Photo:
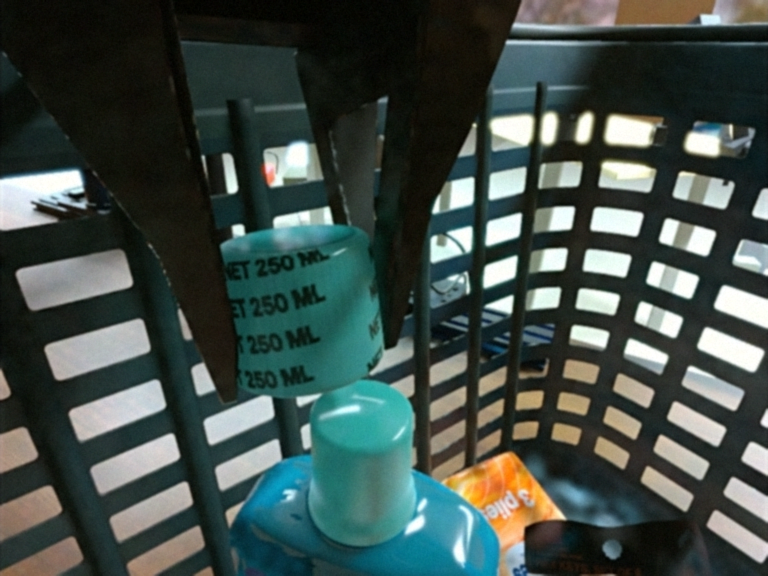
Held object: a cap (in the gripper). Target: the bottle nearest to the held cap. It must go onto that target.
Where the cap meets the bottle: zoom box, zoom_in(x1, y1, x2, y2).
zoom_in(110, 110, 460, 460)
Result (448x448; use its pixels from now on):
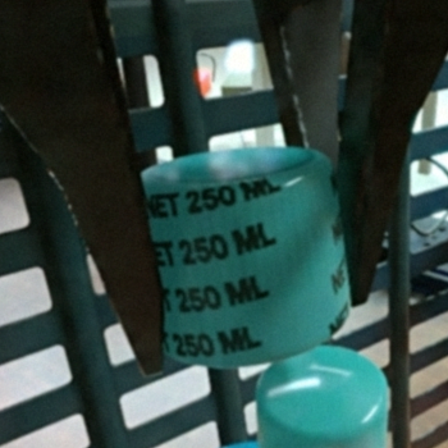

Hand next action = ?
Swing the cap's top 4° to the right and 10° toward the viewer, pivoting on its leading end. Shift the cap 11.2 mm to the right and 2.1 mm toward the viewer. Then push it straight on.

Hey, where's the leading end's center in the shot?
x=255, y=322

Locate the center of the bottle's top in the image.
x=321, y=384

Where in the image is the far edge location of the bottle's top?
x=317, y=342

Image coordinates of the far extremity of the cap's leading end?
x=258, y=285

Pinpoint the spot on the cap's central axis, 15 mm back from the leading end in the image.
x=244, y=241

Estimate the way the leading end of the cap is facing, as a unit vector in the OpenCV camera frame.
[0.07, 0.95, 0.31]

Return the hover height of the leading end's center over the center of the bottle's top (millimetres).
13.1

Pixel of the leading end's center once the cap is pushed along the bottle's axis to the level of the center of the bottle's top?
x=259, y=381
